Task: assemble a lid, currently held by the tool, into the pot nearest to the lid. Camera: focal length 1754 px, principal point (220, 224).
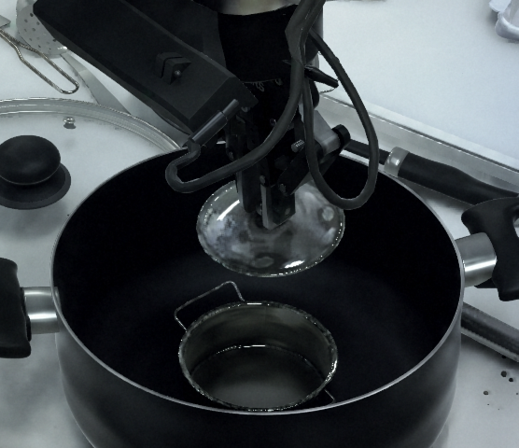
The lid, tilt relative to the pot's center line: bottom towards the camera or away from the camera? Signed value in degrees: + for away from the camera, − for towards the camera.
+4.5
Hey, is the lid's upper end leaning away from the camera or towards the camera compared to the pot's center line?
towards
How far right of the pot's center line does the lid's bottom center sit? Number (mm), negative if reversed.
+7.3
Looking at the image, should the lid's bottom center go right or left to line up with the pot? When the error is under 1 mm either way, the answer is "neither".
left
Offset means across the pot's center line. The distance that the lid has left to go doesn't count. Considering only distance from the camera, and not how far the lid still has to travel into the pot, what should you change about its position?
Move it closer to the camera
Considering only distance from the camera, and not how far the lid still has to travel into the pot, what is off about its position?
It is too far from the camera
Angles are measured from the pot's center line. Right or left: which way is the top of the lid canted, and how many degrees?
Left, 4.3 degrees
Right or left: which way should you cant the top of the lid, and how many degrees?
Right, 4.3 degrees
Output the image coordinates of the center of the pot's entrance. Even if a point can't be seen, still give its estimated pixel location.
(256, 266)
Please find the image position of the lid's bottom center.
(270, 224)
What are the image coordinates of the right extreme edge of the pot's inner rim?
(461, 274)
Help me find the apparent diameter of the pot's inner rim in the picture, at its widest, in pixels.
408
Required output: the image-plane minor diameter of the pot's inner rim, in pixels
266
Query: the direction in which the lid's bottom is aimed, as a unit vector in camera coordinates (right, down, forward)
[0.06, 0.72, 0.69]
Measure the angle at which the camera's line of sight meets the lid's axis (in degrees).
46.1
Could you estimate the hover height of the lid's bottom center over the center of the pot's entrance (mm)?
4.9
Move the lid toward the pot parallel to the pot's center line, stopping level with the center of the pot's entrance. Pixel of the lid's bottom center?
(270, 231)
